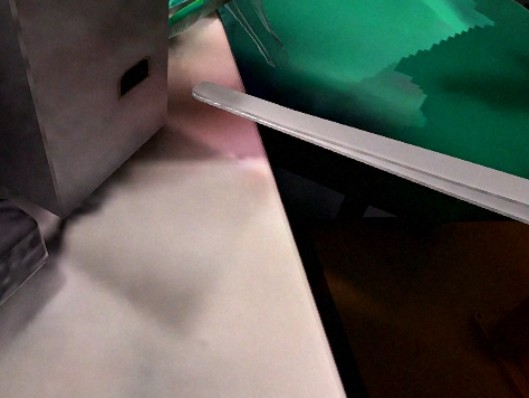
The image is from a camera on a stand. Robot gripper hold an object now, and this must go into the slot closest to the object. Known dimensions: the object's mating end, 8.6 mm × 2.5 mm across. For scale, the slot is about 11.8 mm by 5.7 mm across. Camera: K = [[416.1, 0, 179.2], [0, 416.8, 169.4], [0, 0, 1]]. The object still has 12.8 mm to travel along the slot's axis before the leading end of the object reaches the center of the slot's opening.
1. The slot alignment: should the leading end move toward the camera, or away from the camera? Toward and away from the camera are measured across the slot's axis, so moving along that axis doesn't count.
toward
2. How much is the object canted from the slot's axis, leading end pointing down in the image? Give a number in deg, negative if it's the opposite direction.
1
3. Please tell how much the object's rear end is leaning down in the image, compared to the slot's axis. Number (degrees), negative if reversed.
-1
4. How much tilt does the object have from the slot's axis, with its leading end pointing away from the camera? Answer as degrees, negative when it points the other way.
1
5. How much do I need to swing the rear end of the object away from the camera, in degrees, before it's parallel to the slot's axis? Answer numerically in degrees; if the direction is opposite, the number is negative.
1
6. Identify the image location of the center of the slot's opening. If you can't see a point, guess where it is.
(134, 76)
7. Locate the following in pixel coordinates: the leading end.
(197, 87)
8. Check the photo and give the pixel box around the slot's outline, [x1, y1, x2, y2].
[120, 59, 148, 95]
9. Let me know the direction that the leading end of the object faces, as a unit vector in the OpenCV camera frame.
[-0.85, -0.36, 0.38]
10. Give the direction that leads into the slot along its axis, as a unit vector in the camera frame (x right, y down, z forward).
[-0.86, -0.38, 0.35]
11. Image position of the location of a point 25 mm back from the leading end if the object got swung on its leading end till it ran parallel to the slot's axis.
(288, 119)
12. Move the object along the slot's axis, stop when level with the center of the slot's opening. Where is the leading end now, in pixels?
(156, 73)
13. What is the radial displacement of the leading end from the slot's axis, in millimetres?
10.8
